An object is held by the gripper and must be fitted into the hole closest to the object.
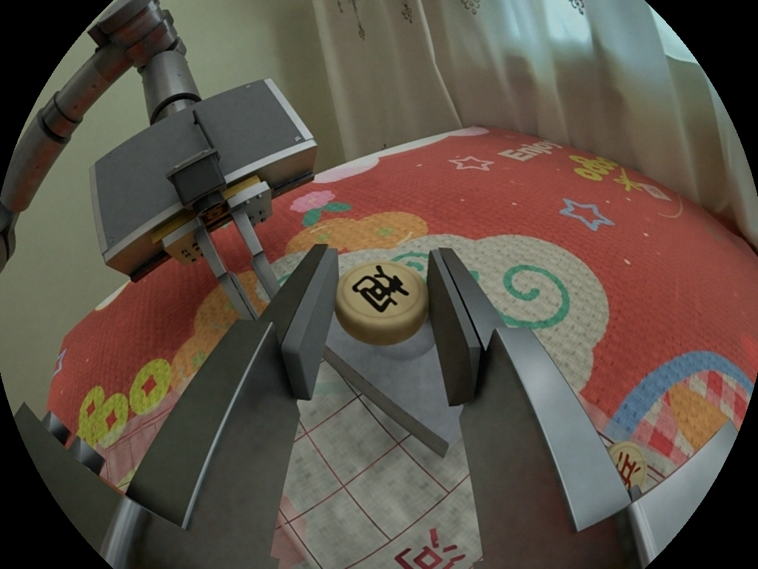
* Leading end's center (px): (381, 312)
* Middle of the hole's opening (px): (403, 329)
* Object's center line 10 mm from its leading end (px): (381, 290)
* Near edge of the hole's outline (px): (408, 360)
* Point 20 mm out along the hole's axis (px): (399, 296)
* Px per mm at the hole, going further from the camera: 1.9
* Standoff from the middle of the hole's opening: 26 mm
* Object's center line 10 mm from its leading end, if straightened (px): (376, 289)
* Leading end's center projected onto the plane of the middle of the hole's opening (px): (390, 355)
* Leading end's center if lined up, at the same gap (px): (397, 284)
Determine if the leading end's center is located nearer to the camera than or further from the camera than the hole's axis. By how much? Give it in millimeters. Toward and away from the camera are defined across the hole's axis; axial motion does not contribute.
12 mm nearer
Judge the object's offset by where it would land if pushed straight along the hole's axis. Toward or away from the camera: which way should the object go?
Away from the camera
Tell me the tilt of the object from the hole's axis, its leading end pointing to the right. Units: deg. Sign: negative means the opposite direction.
-8
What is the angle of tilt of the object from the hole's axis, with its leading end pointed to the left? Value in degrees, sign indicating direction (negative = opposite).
8
